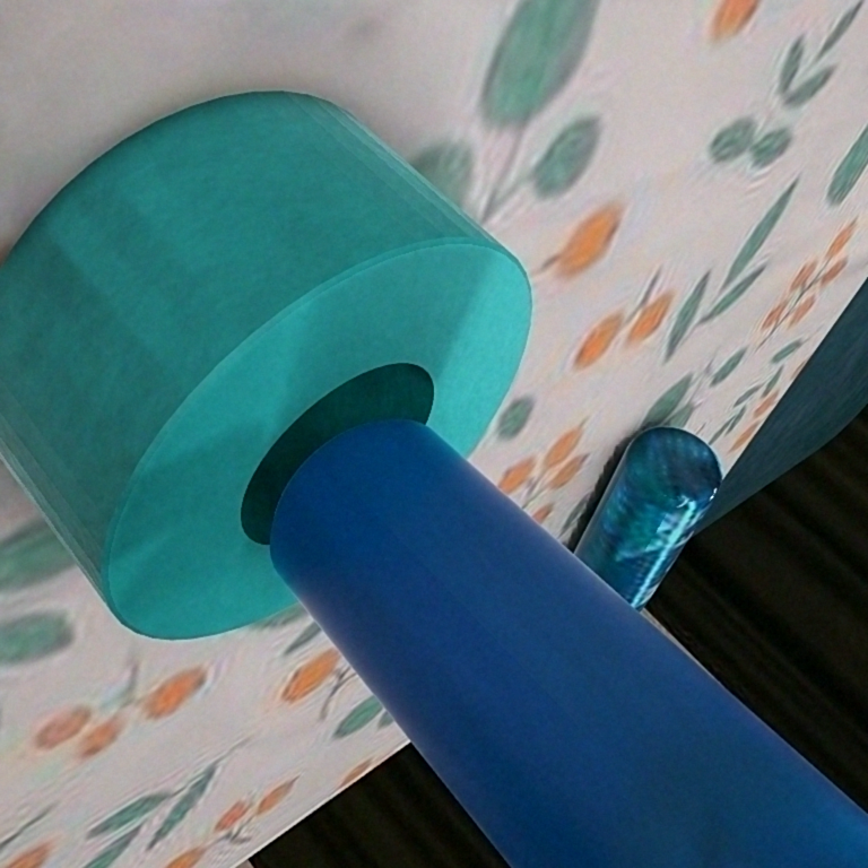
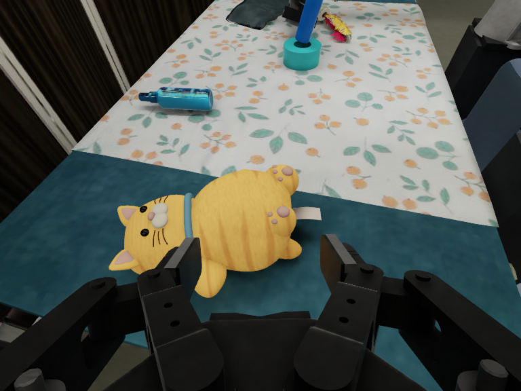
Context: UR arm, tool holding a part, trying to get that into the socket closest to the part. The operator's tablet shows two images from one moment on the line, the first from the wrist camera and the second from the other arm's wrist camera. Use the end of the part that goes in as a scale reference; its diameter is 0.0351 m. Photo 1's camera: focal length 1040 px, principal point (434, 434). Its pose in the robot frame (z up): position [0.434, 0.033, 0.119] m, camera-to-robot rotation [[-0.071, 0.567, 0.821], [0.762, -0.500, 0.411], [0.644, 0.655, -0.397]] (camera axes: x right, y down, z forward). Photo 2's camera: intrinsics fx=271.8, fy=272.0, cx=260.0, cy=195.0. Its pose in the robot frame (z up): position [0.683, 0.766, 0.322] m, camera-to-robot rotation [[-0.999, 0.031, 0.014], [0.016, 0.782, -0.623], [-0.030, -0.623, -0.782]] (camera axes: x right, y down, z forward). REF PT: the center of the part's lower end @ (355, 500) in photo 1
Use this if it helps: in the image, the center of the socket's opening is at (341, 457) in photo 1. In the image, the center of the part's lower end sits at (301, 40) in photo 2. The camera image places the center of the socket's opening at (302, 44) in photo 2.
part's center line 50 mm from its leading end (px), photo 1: (548, 704)
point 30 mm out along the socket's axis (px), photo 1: (457, 583)
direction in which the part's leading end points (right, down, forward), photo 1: [-0.58, -0.52, 0.63]
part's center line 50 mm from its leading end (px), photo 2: (309, 16)
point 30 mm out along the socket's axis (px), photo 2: (303, 30)
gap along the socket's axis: 7.1 mm
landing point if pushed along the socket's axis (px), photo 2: (301, 43)
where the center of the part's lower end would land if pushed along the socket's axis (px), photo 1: (329, 472)
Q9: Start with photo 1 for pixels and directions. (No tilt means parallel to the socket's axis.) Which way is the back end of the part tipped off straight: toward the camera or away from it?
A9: The back end is tipped toward the camera.
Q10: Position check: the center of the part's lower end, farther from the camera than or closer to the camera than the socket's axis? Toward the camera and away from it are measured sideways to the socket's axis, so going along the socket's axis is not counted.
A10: farther
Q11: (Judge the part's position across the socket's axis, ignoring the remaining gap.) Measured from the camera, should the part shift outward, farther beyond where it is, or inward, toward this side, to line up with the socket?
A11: Inward
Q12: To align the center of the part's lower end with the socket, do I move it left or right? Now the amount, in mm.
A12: right, 3.2 mm
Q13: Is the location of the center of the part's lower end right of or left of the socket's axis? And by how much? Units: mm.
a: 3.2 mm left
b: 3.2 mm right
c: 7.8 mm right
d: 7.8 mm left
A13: a
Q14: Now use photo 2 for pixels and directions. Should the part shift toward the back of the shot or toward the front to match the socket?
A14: Toward the front
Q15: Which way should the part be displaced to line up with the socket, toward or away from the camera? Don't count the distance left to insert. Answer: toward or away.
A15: toward
